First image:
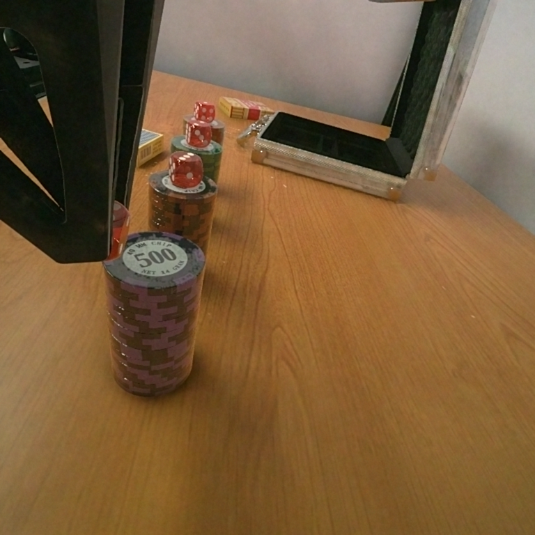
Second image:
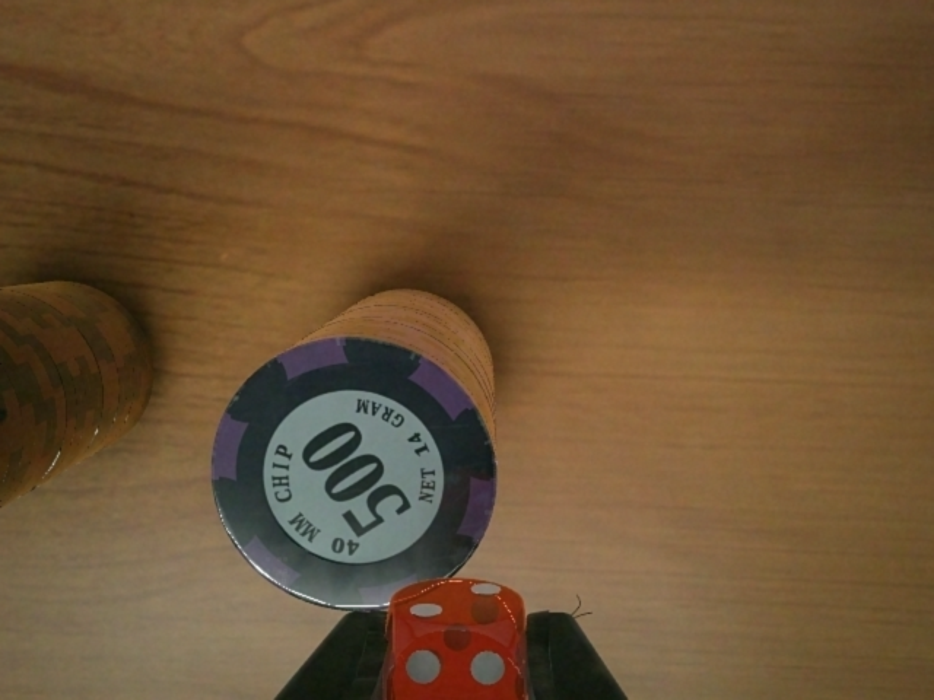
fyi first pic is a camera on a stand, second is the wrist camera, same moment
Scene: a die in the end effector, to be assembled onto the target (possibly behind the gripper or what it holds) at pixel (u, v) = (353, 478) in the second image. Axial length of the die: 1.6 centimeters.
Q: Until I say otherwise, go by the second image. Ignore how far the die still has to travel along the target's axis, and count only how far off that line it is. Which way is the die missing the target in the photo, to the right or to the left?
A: It's missing it to the right.

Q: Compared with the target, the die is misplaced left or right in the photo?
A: Right

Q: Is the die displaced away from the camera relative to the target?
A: Yes

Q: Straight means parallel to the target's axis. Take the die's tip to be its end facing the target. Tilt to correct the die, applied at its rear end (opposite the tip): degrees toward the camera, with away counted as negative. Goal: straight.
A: -6.5°
